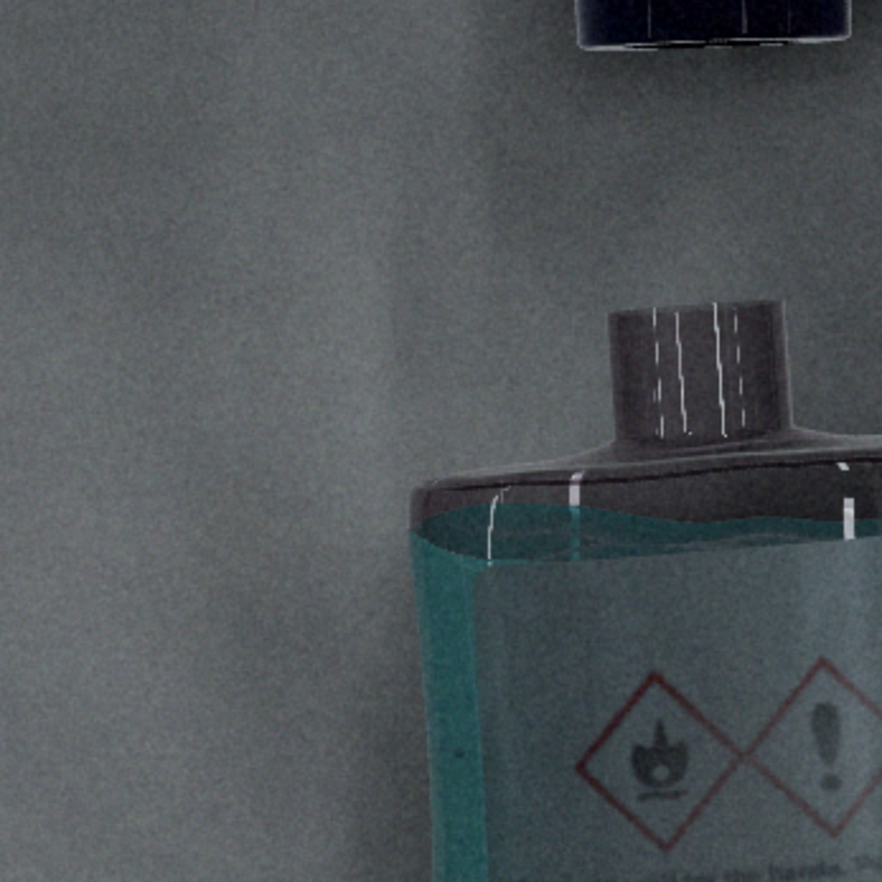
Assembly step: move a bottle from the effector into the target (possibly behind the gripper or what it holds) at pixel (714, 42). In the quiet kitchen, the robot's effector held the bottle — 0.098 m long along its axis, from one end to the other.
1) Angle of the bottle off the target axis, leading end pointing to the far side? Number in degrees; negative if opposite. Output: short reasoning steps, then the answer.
Leading end at (695, 307)
30 mm back along its center line: (721, 668)
If it were straight, that would be at (716, 656)
The difference has a component of 16.5 px to the near side
At about 3.73 px/mm, that's 16.5 / 3.73 = 4.4 mm
Its back end leans asin(4.4 / 30) = 8° that way, so its leading end points to the far side
Answer: 8
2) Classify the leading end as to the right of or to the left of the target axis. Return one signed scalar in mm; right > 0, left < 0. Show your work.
Leading end at (695, 307), target at (714, 42)
Gap along the axis ≈ 21.9 mm
Pushed straight in, it lands at (679, 45)
Its miss has a component of 35.9 px left
Scale that way ≈ 12.21 px/mm
Offset = 35.9 / 12.21 = 2.9 mm
Answer: -2.9
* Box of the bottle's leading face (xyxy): [605, 300, 784, 314]
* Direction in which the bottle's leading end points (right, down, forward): [-0.07, -1.00, 0.05]
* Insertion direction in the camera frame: [-0.06, -0.99, -0.09]
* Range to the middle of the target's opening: 14.3 cm
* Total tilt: 8°
